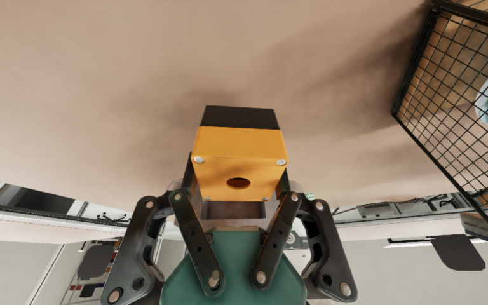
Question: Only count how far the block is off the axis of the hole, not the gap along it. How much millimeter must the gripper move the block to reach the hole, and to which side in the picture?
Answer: 5.5 mm to the left
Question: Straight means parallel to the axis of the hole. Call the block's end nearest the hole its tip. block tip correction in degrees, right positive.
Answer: 5
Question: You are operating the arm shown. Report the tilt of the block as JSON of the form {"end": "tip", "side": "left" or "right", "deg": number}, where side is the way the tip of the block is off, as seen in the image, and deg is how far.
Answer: {"end": "tip", "side": "left", "deg": 5}
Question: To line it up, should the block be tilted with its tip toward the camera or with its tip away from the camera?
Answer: Tilt it 4° with its tip away from the camera.
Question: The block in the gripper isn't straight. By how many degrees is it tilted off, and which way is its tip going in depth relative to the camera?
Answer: 4°, tip toward the camera
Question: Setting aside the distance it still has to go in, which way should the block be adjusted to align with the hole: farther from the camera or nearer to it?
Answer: Nearer
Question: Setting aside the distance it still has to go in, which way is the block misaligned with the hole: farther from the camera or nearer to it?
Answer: Farther
